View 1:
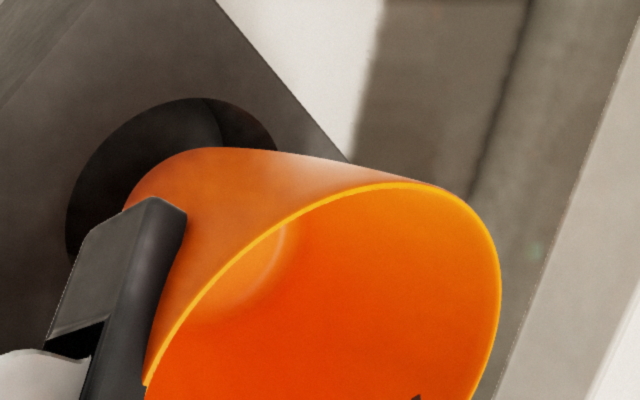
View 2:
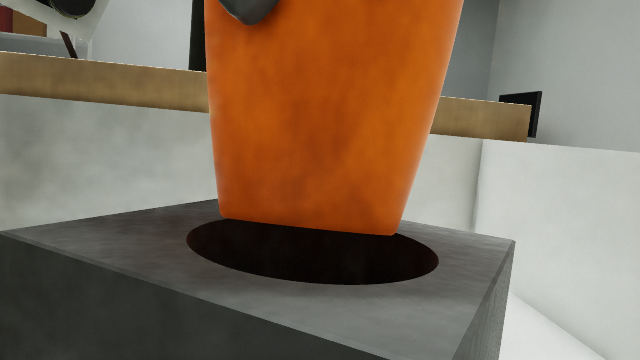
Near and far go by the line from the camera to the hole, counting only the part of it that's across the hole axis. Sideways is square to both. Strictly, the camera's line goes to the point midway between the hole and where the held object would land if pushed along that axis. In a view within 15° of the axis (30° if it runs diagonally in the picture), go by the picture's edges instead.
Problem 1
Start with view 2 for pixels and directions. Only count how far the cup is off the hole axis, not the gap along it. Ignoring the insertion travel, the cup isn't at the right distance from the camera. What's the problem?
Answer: It's too close to the camera.
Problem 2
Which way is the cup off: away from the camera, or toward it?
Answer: toward
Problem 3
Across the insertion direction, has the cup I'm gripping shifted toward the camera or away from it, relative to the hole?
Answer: It has shifted toward the camera.
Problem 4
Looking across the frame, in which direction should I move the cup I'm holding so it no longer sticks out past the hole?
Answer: To the right.
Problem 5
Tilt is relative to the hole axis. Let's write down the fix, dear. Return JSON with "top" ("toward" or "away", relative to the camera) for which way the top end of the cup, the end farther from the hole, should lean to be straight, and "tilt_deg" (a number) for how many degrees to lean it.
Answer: {"top": "toward", "tilt_deg": 11}
